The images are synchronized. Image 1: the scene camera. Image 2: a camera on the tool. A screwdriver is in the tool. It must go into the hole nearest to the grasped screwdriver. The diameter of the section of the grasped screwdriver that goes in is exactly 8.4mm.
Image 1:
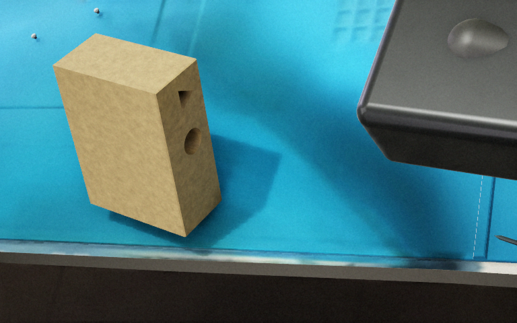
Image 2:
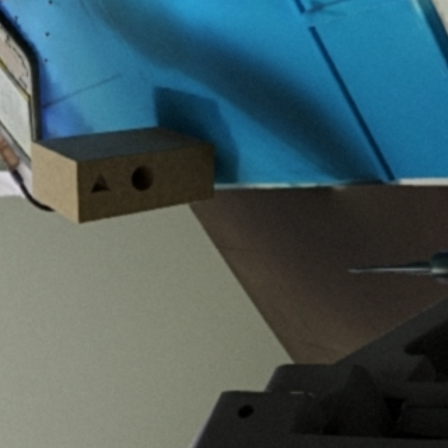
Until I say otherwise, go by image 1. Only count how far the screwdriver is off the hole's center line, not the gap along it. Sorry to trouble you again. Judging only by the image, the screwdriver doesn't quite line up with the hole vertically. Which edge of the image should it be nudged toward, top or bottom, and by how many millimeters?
Top, 1 mm
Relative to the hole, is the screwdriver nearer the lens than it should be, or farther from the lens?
Nearer
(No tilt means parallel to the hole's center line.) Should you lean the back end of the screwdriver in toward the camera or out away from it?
toward
